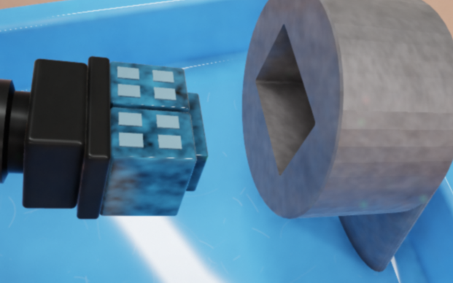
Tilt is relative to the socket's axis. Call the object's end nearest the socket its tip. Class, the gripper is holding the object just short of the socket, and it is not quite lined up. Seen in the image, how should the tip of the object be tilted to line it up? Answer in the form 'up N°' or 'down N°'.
up 3°

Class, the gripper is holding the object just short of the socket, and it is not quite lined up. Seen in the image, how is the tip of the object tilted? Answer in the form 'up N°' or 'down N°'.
down 3°

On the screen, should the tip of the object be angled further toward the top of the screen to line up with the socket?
Yes

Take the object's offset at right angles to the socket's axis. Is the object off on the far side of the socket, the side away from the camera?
No

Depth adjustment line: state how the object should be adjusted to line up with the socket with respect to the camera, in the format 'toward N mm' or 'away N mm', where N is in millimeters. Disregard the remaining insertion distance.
away 8 mm

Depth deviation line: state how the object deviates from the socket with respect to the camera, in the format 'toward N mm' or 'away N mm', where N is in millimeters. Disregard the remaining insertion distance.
toward 8 mm

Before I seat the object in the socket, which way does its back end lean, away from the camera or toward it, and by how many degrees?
Away from the camera, by 2 degrees.

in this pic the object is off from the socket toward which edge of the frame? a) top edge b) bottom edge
b

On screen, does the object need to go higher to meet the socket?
Yes
